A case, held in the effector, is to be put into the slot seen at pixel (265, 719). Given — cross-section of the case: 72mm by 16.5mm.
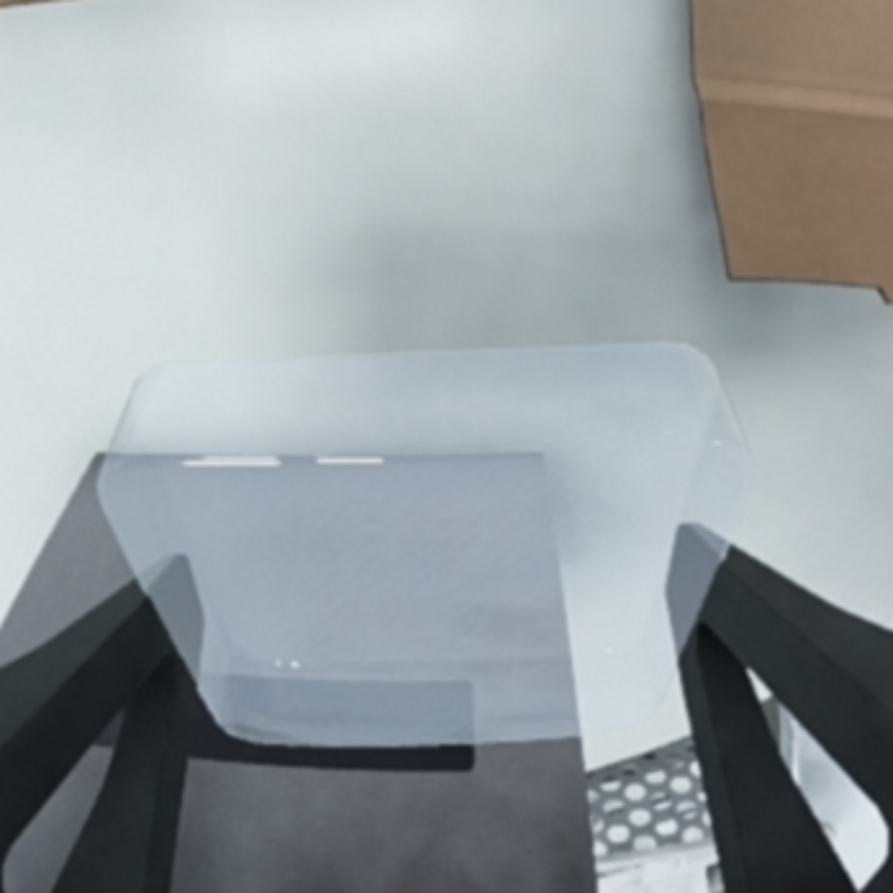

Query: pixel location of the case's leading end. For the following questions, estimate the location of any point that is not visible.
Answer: (438, 703)
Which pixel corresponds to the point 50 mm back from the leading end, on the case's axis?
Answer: (427, 528)
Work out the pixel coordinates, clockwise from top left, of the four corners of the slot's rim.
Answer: (95, 661), (473, 680), (474, 771), (65, 740)
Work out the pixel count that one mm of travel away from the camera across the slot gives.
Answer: 4.4
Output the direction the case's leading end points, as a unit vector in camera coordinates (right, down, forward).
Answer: [0.02, 0.80, 0.60]
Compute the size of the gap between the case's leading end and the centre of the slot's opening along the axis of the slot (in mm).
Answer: 6.3 mm
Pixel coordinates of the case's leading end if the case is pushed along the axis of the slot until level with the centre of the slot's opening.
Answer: (439, 723)
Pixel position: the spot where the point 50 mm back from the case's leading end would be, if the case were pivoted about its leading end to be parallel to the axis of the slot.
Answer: (422, 487)
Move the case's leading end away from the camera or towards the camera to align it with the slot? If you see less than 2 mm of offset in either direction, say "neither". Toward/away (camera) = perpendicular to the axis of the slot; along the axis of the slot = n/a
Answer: Away
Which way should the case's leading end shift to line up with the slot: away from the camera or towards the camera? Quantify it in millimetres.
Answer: Away, 8.2 mm
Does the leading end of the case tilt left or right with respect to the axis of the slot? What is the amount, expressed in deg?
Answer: Right, 1°
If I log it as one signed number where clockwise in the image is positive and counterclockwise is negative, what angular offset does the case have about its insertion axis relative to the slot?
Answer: -2°
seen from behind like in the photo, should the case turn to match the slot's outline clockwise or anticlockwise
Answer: clockwise
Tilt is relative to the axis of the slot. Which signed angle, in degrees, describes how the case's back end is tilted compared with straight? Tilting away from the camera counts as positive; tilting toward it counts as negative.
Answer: -8°
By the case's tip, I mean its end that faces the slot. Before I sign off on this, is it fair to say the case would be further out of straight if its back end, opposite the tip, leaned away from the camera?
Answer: No
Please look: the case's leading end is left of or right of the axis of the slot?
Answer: Right
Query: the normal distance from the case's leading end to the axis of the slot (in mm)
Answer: 31.6 mm
